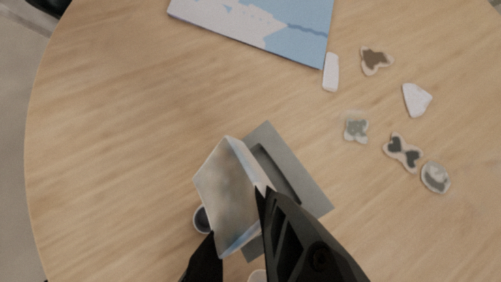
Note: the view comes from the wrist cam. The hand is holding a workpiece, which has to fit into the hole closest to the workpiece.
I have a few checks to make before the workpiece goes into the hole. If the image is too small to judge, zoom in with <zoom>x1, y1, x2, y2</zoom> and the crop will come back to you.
<zoom>180, 100, 360, 280</zoom>
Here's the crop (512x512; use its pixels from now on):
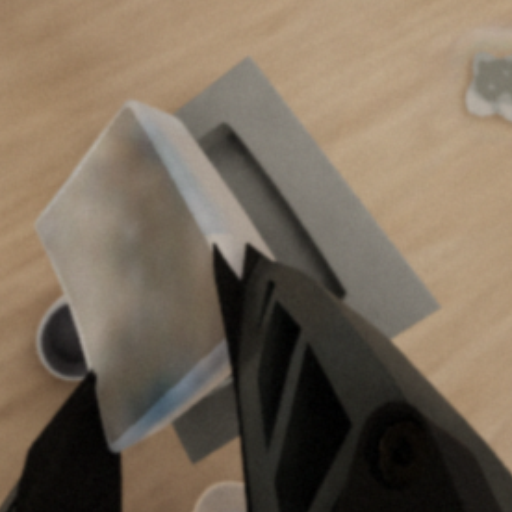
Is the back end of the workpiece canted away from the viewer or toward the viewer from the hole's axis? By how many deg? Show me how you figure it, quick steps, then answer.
Leading end at (173, 260)
20 mm back along its center line: (121, 262)
If it were straight, that would be at (140, 266)
The difference has a component of 19.9 px away from the viewer
At about 3.9 px/mm, that's 19.9 / 3.9 = 5.1 mm
Its back end leans asin(5.1 / 20) = 15° that way, so its leading end points toward the viewer
So: 15° away
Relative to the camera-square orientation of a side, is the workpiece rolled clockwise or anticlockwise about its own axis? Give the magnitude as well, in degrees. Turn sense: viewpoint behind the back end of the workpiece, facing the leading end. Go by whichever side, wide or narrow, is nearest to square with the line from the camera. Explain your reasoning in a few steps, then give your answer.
Across its leading end, its midline runs from (125, 172) to (233, 373)
Square to the camera, that would run from (171, 146) to (174, 390)
So it's rolled about 34° anticlockwise
So: 34° anticlockwise
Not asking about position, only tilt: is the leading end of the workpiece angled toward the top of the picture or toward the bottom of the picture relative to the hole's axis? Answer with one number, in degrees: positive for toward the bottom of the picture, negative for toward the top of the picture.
5
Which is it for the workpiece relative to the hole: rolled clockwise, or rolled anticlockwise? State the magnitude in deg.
3° anticlockwise
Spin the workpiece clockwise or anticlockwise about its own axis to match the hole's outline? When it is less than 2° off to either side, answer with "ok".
clockwise
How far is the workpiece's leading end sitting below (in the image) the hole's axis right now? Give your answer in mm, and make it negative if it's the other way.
0.3
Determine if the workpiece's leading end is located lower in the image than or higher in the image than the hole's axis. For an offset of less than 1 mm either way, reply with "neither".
neither
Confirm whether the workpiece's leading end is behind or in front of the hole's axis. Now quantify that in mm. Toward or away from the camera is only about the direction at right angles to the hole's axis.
5.0 mm behind
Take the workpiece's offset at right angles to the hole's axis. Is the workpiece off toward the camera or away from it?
away
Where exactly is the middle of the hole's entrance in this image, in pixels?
(216, 251)
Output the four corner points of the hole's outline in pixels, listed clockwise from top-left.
(101, 212), (227, 117), (356, 300), (204, 399)
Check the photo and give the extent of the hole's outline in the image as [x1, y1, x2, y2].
[101, 117, 356, 399]
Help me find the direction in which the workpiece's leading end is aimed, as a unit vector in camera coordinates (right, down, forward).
[0.57, 0.21, 0.80]
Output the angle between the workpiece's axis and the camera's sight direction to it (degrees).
37
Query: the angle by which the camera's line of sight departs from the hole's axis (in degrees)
17
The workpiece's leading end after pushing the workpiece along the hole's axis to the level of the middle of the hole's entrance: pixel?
(201, 255)
